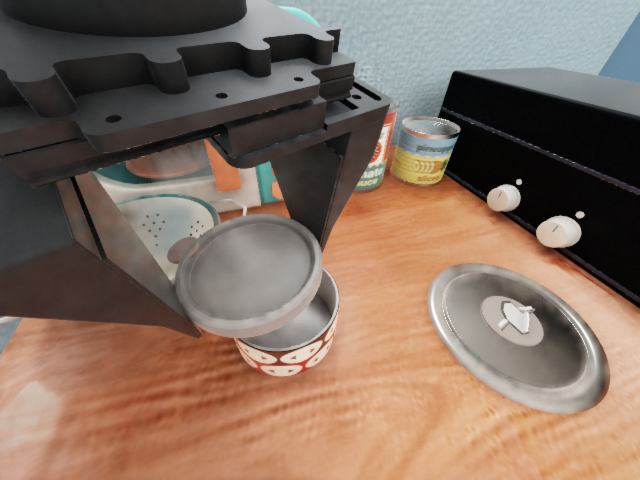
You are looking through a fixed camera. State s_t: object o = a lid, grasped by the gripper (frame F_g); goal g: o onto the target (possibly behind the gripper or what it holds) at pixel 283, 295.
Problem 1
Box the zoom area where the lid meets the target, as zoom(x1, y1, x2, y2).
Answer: zoom(120, 90, 460, 430)
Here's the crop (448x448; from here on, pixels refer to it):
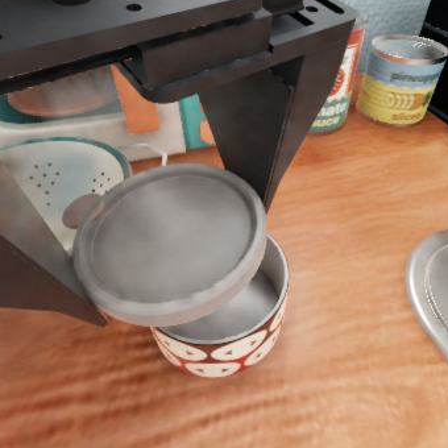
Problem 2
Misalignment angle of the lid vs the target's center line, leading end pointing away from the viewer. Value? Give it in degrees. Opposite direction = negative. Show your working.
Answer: If it were straight, the lid would be seen about 42° from end-on
It's seen about 40° from end-on
Its tail end leans 42 - 40 = 2° toward the viewer, so its leading end points away from the viewer
Answer: +2
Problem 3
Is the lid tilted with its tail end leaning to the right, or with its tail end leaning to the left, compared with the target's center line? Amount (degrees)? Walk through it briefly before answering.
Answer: Leading end at (176, 238)
10 mm back along its center line: (170, 221)
If it were straight, that would be at (172, 220)
The difference has a component of 1.8 px to the left
At about 2.96 px/mm, that's 1.8 / 2.96 = 0.6 mm
Its tail end leans asin(0.6 / 10) = 3° that way, so its leading end points to the right
Answer: Left, 3°
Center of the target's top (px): (215, 270)
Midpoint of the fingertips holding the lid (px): (181, 260)
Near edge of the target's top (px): (231, 343)
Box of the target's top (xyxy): [136, 217, 288, 345]
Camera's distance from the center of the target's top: 14.4 cm
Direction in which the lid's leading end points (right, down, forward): [0.02, 0.70, 0.72]
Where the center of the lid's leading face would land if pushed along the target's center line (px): (185, 273)
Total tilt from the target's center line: 4°
